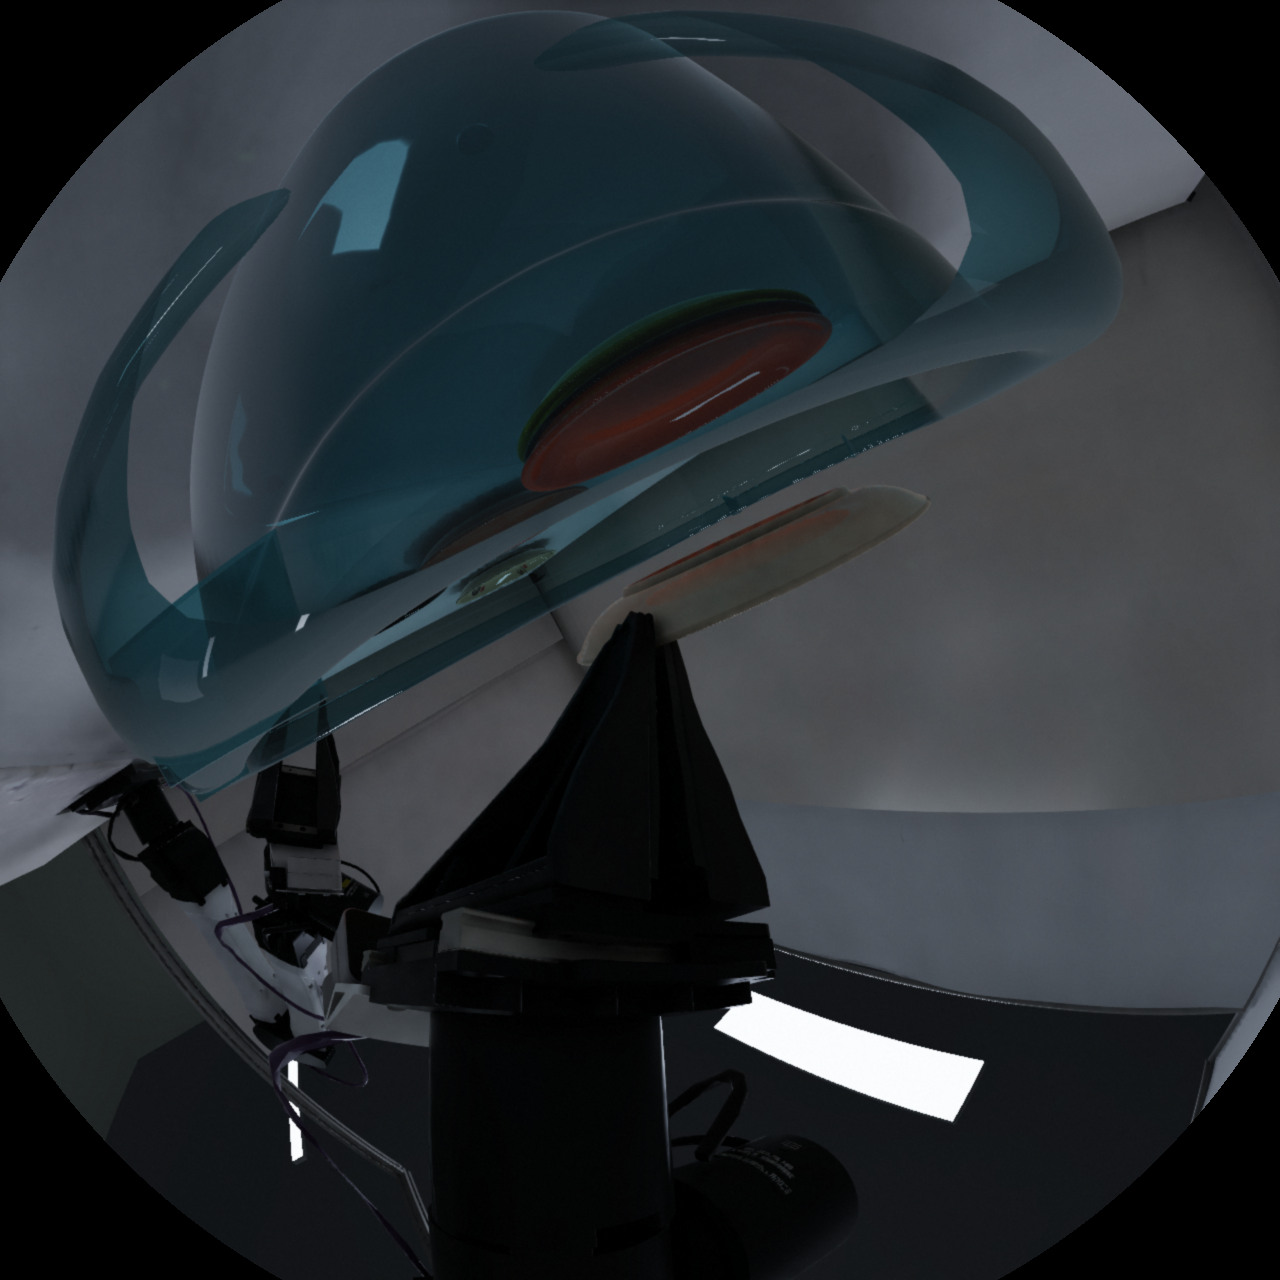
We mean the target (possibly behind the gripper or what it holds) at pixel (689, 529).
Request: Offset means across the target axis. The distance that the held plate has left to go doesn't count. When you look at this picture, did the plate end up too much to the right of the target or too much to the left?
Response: right
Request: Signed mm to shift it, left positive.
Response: 14.0 mm
